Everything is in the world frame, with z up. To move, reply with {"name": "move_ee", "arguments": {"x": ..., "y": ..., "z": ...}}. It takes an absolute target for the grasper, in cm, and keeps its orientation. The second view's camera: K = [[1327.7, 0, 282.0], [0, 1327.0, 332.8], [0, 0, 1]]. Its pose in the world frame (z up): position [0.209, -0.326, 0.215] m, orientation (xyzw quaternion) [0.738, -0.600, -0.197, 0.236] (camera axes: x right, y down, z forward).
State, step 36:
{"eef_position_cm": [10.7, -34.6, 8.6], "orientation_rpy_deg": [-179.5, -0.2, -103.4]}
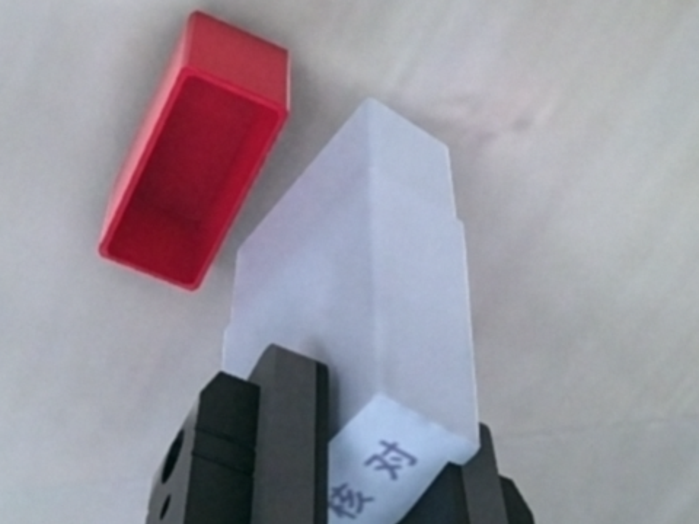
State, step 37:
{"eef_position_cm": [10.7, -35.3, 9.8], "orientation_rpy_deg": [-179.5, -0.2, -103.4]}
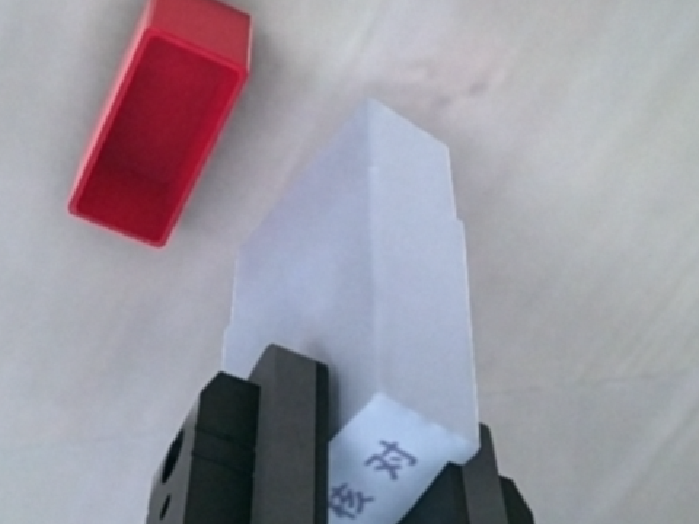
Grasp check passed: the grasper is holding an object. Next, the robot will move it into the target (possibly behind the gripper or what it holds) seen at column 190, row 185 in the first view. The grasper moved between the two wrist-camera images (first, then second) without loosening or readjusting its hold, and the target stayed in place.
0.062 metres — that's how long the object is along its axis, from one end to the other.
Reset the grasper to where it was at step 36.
{"name": "move_ee", "arguments": {"x": 10.7, "y": -34.6, "z": 8.6}}
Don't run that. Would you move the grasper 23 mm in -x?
{"name": "move_ee", "arguments": {"x": 8.4, "y": -35.3, "z": 9.8}}
